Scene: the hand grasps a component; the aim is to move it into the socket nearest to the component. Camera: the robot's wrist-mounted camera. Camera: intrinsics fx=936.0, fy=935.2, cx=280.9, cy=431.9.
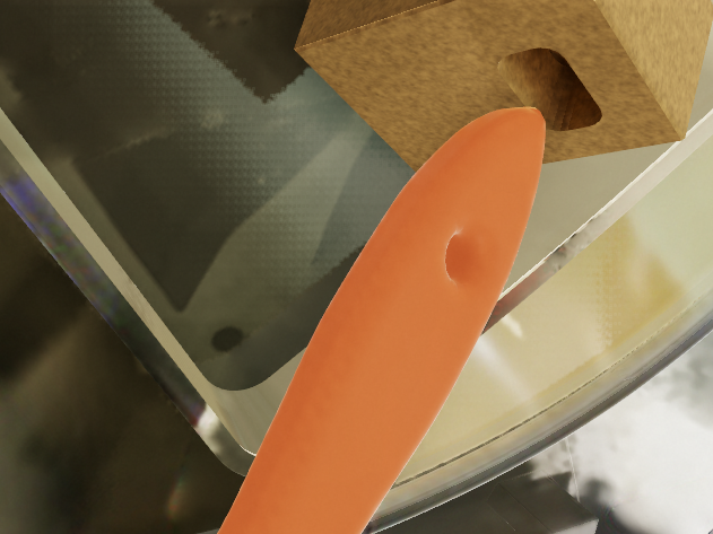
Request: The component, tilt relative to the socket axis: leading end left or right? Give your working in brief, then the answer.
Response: Leading end at (525, 113)
50 mm back along its center line: (363, 400)
If it were straight, that would be at (435, 432)
The difference has a component of 77.3 px left
At about 7.55 px/mm, that's 77.3 / 7.55 = 10.2 mm
Its rear end leans asin(10.2 / 50) = 12° that way, so its leading end points right
Final answer: Right
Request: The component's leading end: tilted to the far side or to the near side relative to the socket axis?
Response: Far side
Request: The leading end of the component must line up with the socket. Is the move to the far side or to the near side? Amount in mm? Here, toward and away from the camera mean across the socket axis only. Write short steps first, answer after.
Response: Leading end at (525, 113), socket at (550, 91)
Gap along the axis ≈ 2.6 mm
Pushed straight in, it lands at (529, 98)
Its miss has a component of 10.7 px to the far side
Scale that way ≈ 4.39 px/mm
Offset = 10.7 / 4.39 = 2.4 mm
Final answer: 2.4 mm to the near side
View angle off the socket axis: 54°
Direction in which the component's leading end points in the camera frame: [0.49, -0.84, 0.23]
